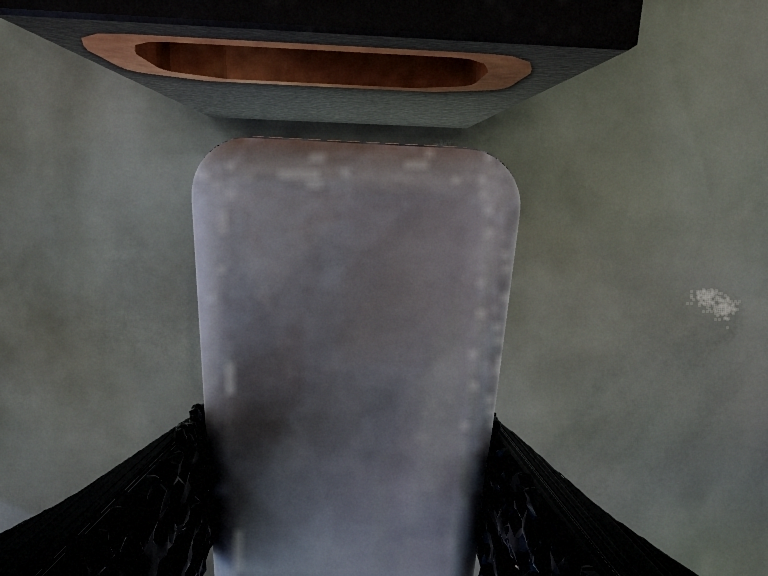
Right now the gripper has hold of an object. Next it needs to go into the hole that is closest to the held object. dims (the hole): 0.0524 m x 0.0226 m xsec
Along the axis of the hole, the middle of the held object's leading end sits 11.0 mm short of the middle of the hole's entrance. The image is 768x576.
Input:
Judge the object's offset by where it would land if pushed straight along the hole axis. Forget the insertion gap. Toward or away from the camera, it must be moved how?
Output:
Away from the camera
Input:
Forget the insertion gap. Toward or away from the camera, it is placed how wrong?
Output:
Too much toward the camera
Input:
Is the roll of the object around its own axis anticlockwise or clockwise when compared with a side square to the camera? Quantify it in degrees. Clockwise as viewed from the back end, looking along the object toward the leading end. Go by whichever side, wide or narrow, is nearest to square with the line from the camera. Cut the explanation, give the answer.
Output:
1° anticlockwise
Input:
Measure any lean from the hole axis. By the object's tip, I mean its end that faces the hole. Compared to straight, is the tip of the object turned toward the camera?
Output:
Yes
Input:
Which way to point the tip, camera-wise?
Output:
Away from the camera.
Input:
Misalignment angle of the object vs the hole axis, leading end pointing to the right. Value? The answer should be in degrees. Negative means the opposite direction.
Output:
1
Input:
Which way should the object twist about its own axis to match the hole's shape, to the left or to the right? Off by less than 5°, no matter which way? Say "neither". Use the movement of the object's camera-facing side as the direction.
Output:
neither
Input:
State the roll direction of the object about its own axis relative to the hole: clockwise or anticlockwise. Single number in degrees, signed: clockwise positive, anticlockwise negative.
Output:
-2
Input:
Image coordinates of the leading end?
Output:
[360, 141]
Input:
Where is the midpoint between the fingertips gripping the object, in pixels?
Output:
[351, 435]
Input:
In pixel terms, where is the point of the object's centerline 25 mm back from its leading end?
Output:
[355, 296]
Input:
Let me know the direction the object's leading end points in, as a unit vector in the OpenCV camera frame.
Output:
[0.05, -0.96, -0.28]
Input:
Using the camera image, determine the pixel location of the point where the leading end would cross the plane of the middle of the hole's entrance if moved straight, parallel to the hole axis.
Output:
[362, 64]
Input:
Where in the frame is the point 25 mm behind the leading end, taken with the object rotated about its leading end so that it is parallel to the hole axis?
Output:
[356, 299]
